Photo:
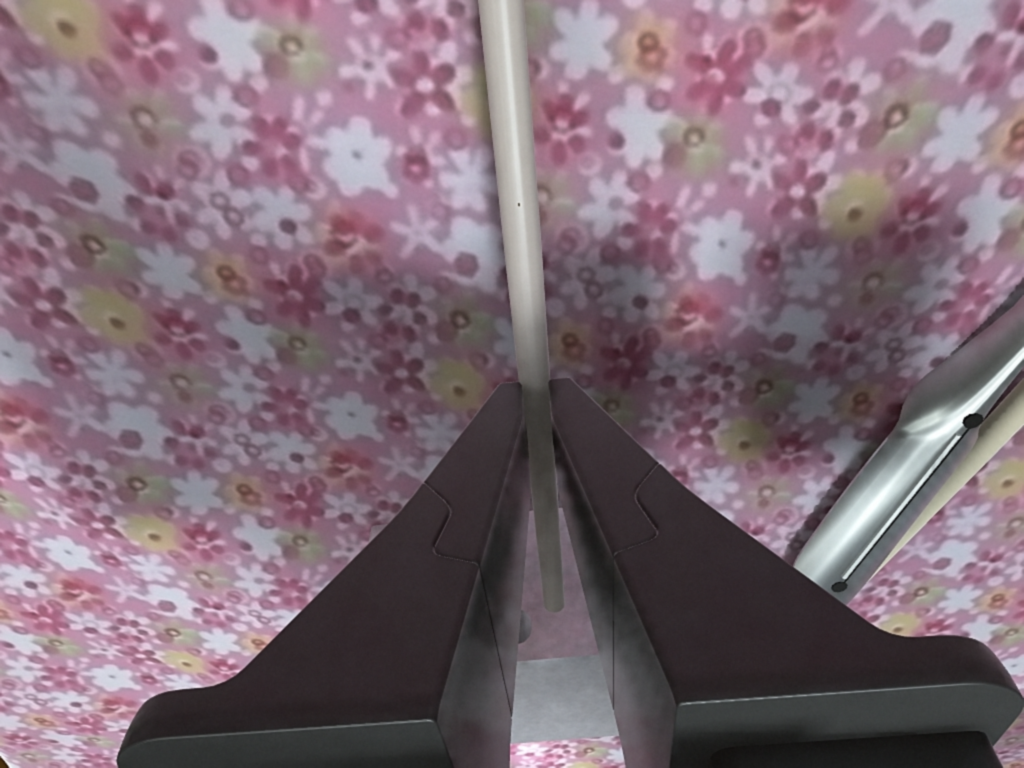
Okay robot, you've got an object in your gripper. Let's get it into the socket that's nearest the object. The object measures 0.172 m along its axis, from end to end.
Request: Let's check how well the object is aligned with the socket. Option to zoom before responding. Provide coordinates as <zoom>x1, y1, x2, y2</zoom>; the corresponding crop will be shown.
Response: <zoom>420, 490, 680, 750</zoom>
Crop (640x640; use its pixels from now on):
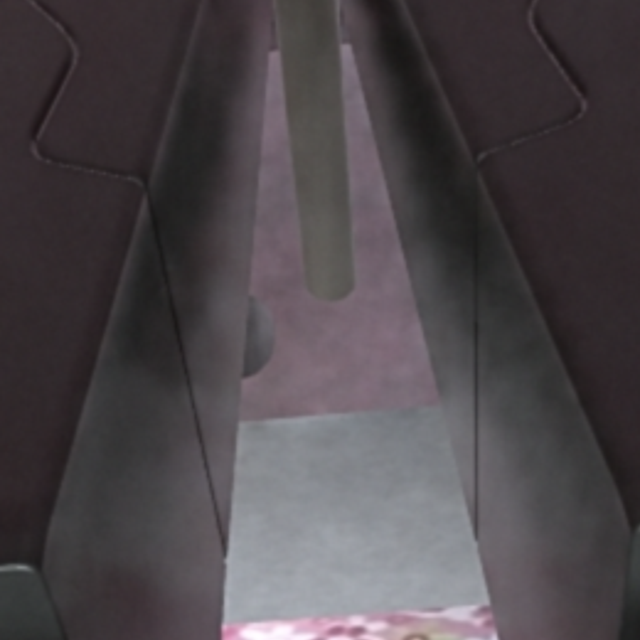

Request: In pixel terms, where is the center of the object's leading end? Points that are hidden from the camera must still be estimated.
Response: [331, 285]

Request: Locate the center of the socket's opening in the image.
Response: [224, 336]

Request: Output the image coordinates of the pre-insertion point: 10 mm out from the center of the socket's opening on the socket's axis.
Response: [211, 268]

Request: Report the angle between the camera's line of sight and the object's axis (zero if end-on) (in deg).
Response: 45

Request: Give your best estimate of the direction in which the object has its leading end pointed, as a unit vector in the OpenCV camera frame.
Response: [0.09, 0.88, 0.47]

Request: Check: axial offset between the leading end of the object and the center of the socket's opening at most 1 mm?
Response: no

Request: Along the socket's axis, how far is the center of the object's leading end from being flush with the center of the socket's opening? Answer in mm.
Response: 9.5 mm

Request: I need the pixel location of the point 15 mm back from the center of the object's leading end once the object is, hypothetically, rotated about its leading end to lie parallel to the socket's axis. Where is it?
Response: [317, 172]

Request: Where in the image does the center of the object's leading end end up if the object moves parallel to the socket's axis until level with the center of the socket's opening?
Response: [338, 350]

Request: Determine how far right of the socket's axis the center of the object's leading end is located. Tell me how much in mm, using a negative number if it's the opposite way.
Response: 9.9

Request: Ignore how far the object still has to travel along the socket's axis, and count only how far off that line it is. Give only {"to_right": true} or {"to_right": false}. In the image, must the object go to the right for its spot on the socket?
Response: {"to_right": false}

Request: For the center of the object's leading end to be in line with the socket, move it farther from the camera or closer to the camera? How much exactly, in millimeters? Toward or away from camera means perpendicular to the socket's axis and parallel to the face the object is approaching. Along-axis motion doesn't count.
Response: 3.2 mm farther

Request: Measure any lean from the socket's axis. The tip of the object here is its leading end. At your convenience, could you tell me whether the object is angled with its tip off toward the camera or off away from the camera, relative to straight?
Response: Toward
